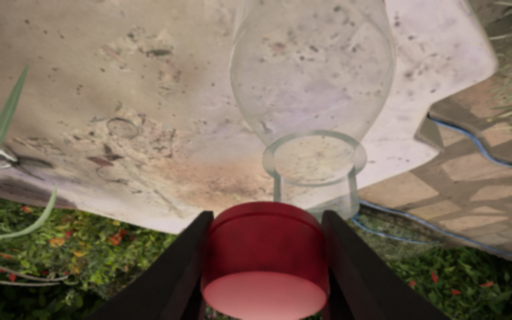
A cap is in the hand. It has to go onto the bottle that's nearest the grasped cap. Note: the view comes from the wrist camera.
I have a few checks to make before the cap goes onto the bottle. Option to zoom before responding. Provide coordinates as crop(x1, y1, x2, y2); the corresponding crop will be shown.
crop(110, 50, 380, 320)
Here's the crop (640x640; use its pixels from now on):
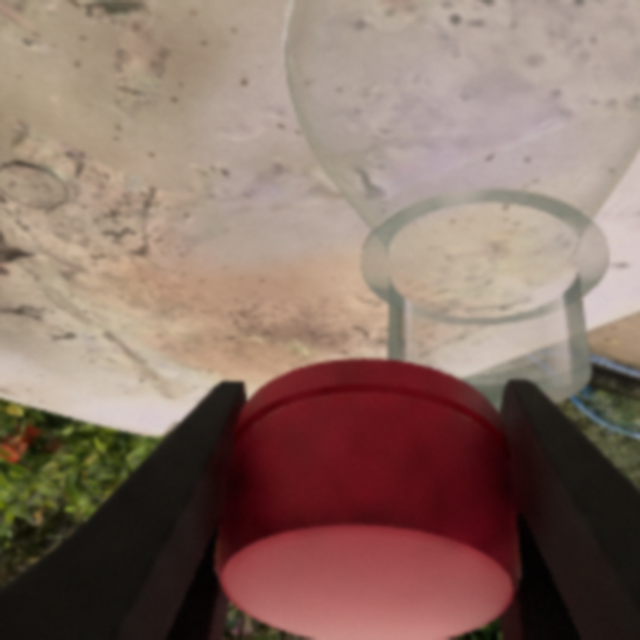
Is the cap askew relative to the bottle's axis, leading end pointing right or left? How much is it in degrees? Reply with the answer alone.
2 degrees left
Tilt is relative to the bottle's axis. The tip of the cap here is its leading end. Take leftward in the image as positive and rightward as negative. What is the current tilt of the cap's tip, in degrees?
2°
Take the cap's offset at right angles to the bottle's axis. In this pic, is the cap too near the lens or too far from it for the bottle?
Too near
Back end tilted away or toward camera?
toward
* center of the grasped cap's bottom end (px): (370, 441)
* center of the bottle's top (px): (486, 377)
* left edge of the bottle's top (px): (385, 376)
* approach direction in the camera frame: [0.06, -0.85, 0.53]
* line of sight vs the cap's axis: 58 degrees
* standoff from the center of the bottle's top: 9.0 mm
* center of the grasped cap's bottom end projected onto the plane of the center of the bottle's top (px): (373, 371)
